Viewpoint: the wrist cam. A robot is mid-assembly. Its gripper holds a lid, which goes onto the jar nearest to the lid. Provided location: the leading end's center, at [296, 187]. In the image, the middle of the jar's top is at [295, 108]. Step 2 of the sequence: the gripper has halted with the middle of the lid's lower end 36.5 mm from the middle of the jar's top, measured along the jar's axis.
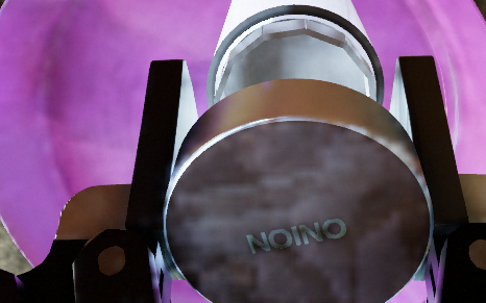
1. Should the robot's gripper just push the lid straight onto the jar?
Not yet. Swing the lid's back end 8.1° towards the camera, pivoting on its leading end. Then slide it straight on.

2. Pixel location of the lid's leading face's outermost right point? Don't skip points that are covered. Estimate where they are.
[421, 183]

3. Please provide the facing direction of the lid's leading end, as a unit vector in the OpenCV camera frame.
[0.03, -0.47, 0.88]

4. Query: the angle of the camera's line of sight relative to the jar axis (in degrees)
21.3

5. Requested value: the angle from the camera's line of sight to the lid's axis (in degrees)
36.3

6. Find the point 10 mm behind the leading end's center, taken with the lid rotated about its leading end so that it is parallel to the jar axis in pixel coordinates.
[298, 216]

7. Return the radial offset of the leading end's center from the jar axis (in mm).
1
